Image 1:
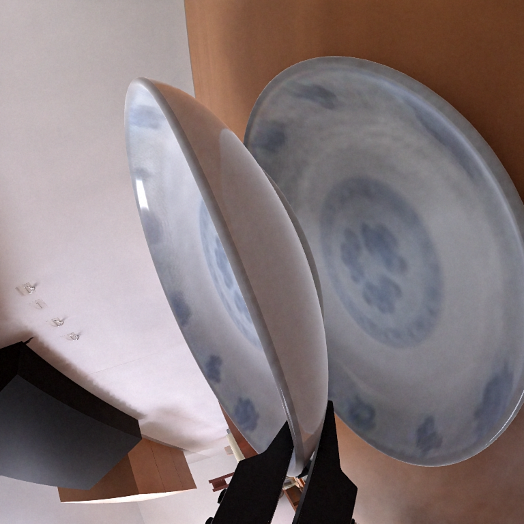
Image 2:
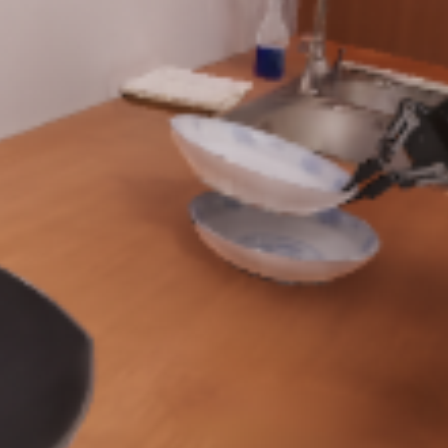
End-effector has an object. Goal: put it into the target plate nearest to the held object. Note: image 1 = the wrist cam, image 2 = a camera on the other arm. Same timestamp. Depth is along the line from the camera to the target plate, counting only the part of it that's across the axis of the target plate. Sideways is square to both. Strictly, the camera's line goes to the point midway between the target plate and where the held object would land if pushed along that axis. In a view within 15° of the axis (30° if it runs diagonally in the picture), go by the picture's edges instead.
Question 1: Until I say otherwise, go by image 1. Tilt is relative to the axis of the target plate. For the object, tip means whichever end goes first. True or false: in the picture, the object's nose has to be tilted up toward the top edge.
False
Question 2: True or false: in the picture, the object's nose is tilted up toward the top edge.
True
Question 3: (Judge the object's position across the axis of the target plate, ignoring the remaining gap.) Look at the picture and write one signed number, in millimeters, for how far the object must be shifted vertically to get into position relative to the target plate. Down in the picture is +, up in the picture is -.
+26.3 mm
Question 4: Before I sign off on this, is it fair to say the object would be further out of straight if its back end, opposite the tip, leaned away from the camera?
No
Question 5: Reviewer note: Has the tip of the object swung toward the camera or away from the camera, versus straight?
The tip has swung 9° away from the camera.
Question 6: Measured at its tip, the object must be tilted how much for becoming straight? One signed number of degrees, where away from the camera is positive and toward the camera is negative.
-9°
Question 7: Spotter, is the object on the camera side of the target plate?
No
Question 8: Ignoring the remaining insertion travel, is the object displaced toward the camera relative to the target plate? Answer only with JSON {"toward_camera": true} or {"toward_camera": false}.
{"toward_camera": false}
